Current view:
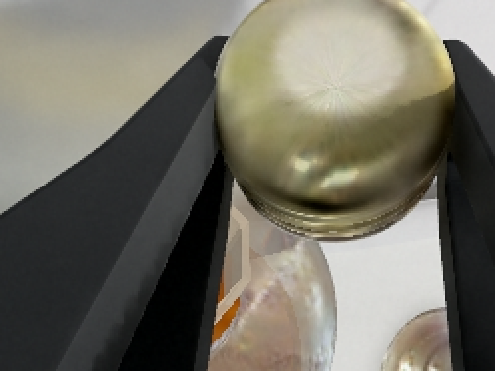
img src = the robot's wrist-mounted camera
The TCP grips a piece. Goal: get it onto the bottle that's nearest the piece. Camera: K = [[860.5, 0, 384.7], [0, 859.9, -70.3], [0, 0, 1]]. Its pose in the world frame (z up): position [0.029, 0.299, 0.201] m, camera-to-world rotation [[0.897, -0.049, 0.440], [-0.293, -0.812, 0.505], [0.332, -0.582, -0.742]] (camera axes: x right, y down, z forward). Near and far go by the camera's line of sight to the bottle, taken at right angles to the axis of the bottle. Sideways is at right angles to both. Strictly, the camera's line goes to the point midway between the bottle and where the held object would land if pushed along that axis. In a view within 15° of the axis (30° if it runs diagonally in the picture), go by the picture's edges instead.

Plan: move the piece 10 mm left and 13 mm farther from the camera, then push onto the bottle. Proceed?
Not yet. That move goes the wrong way. Tilt the piece's top 8° right and 17° farther from the camera, pivoting on its lower end. Shift the piece 10 mm left and 13 mm closer to the camera. Then slide it straight on.

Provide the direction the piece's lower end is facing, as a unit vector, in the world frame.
[0.31, 0.11, -0.94]

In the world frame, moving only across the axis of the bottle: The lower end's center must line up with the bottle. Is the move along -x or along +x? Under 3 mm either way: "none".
-x

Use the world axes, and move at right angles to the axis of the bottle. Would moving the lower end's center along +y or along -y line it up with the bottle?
-y

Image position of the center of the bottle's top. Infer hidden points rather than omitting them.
(179, 253)

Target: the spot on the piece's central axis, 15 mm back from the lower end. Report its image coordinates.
(338, 98)

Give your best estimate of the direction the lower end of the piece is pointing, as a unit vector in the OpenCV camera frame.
[-0.07, 0.44, 0.89]

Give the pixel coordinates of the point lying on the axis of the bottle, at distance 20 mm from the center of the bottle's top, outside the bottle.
(202, 208)

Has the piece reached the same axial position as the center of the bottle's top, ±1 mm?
no

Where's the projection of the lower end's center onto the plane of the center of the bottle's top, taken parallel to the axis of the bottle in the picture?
(273, 217)

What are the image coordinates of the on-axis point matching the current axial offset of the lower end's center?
(223, 167)

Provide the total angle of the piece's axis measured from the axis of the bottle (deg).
19°
